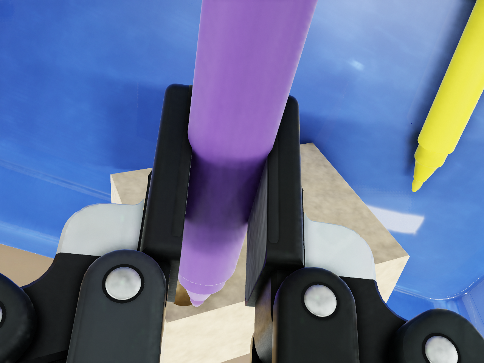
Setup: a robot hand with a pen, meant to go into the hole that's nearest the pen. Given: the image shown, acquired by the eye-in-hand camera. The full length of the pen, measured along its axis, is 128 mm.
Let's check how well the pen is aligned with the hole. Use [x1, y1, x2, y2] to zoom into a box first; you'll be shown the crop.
[90, 173, 280, 363]
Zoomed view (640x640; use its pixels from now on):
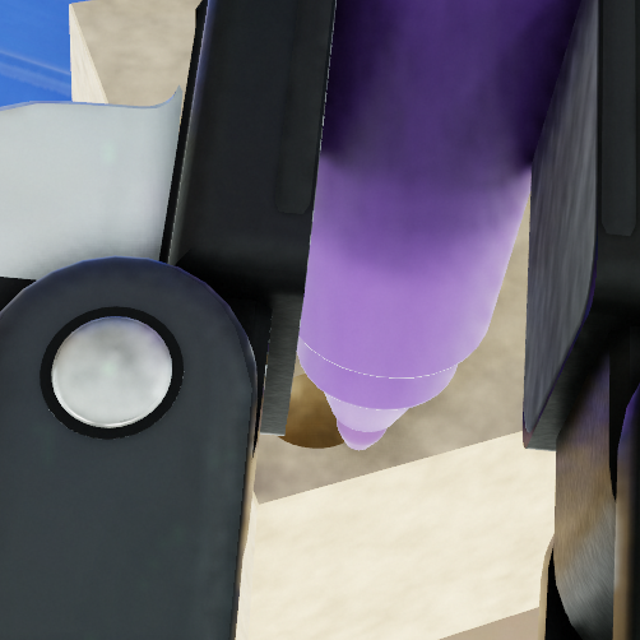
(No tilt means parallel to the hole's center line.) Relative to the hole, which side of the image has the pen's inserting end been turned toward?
Left
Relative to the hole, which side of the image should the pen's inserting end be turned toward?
Right
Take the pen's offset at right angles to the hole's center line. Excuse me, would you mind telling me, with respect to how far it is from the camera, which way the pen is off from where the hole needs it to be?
Too near the camera
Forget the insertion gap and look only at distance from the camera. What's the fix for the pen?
Move it away from the camera.
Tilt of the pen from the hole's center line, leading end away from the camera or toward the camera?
Away
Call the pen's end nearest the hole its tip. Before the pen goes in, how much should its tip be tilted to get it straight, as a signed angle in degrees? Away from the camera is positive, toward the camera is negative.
-12°
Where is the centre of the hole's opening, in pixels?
(314, 410)
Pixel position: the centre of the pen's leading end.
(357, 442)
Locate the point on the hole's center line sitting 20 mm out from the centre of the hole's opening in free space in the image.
(329, 262)
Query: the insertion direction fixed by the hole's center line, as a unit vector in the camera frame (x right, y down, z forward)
[-0.13, 0.76, 0.63]
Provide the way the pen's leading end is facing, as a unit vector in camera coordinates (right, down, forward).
[-0.16, 0.61, 0.78]
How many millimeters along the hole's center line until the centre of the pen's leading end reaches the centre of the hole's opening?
4.6 mm
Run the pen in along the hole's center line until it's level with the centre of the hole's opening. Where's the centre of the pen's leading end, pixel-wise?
(353, 474)
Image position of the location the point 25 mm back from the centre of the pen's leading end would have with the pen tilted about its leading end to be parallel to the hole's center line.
(382, 246)
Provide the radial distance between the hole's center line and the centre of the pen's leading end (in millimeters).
7.7
